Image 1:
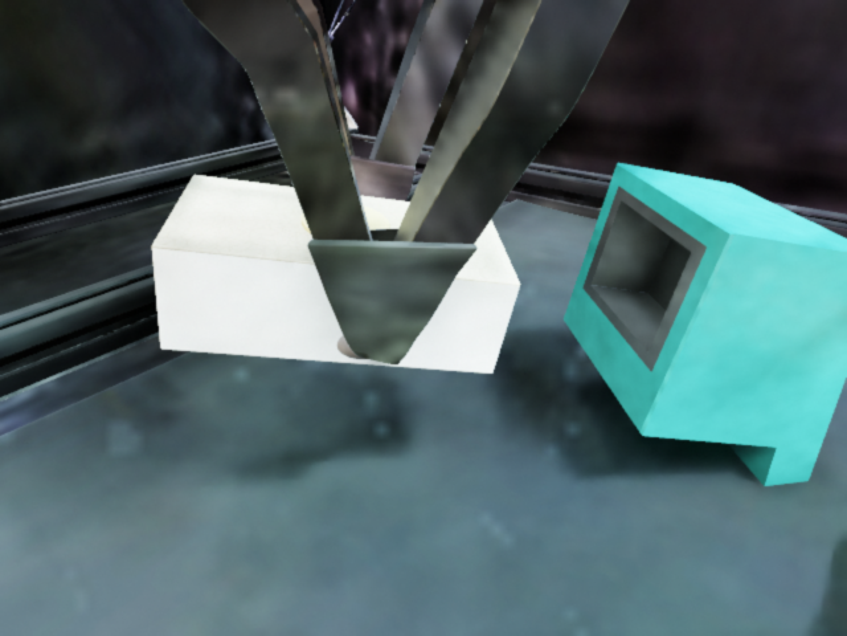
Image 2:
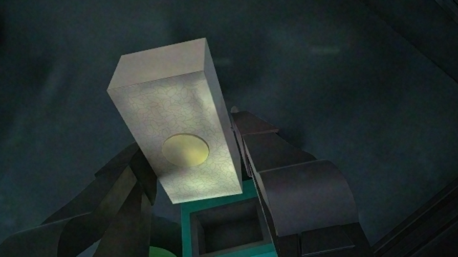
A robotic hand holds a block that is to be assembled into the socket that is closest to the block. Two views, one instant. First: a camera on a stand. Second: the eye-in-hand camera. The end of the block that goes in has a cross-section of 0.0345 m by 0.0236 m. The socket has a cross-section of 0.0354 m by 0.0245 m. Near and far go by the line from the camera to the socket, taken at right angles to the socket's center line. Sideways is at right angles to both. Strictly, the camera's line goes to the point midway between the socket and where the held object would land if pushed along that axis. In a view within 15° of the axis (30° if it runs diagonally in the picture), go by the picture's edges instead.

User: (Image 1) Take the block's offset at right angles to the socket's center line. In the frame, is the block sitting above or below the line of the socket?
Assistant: Below
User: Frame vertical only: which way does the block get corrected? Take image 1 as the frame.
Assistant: Toward the top
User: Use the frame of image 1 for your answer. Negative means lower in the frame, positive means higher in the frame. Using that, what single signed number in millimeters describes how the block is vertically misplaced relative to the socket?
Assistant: -8.7 mm
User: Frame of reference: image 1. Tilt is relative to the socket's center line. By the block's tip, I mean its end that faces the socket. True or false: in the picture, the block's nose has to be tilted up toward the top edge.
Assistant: False
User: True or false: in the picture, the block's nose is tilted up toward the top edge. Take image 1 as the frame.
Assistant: True
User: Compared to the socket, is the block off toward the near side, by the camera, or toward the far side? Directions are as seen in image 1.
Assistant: Toward the far side, 1.5 mm.
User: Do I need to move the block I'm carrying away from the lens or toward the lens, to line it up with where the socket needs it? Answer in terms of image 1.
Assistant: I need to move it toward the lens.
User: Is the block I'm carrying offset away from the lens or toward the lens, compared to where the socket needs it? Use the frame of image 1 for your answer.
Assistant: It's offset away from the lens.
